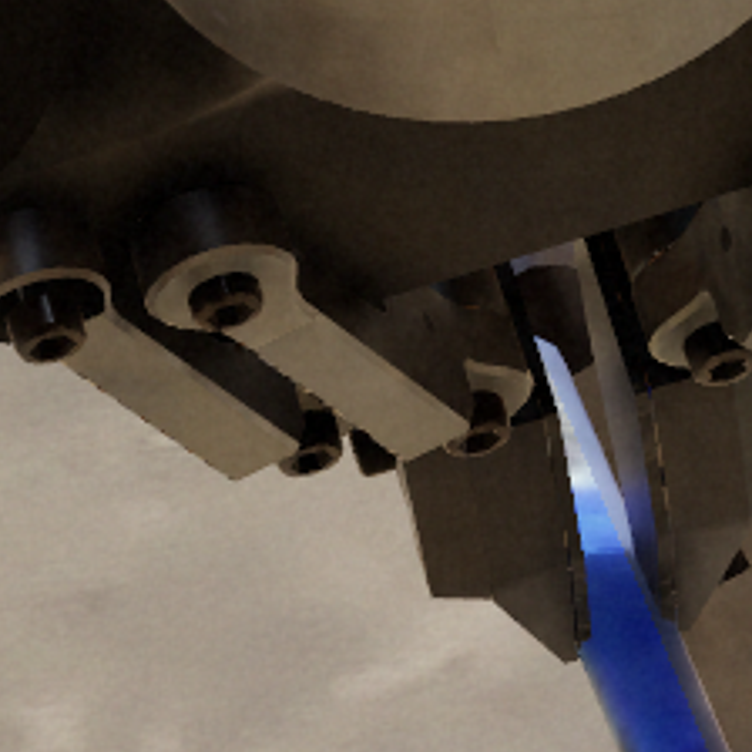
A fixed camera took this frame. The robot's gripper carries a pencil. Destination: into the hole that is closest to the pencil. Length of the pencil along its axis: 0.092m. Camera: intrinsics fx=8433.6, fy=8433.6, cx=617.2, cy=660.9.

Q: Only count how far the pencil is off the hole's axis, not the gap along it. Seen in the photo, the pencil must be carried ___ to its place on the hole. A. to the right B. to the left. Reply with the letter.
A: A
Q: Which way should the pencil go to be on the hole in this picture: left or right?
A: right
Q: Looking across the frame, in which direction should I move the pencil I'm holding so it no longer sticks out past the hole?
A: To the right.
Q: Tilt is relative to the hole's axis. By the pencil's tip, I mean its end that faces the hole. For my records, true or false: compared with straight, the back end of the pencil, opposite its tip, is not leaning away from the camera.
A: True
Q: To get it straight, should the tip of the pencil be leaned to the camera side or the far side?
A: Lean it 5° to the camera side.
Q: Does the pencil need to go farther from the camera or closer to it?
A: Closer to the camera, by 2.7 mm.
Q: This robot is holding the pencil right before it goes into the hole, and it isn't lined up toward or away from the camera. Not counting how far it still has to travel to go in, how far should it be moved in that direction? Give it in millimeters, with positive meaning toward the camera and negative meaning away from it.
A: +2.7 mm
